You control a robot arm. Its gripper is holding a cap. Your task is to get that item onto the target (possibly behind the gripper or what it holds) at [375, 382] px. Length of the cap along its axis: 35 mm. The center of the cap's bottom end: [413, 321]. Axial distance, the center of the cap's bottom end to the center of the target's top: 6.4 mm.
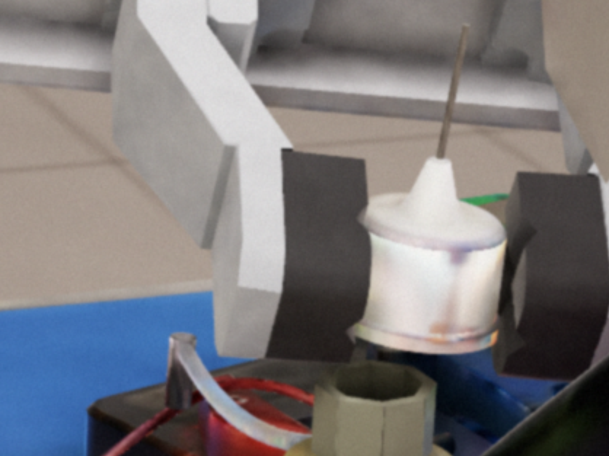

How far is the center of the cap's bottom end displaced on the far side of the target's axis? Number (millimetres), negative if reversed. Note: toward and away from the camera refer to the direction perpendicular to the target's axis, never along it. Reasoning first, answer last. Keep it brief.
Leading end at [413, 321], target at [375, 382]
Gap along the axis ≈ 6.4 mm
Pushed straight on, it lands at [410, 373]
Its miss has a component of 11.7 px away from the camera
Scale that way ≈ 3.36 px/mm
Offset = 11.7 / 3.36 = 3.5 mm
So: 3.5

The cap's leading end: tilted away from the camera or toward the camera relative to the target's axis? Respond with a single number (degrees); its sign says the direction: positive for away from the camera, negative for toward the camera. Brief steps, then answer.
Leading end at [413, 321]
30 mm back along its center line: [453, 67]
If it were straight, that would be at [429, 67]
The difference has a component of 2.1 px away from the camera
At about 2.79 px/mm, that's 2.1 / 2.79 = 0.8 mm
Its tail end leans asin(0.8 / 30) = 2° that way, so its leading end points toward the camera
So: -2

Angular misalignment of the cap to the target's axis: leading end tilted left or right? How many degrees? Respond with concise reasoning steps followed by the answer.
Leading end at [413, 321]
30 mm back along its center line: [453, 67]
If it were straight, that would be at [429, 67]
The difference has a component of 24.3 px right
At about 9.11 px/mm, that's 24.3 / 9.11 = 2.7 mm
Its tail end leans asin(2.7 / 30) = 5° that way, so its leading end points left
So: left, 5°

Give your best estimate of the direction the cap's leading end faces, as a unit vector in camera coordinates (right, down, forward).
[-0.13, 0.92, 0.36]

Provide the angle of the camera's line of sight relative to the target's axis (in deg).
68°

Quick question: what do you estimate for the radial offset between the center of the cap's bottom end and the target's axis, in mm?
5.2 mm
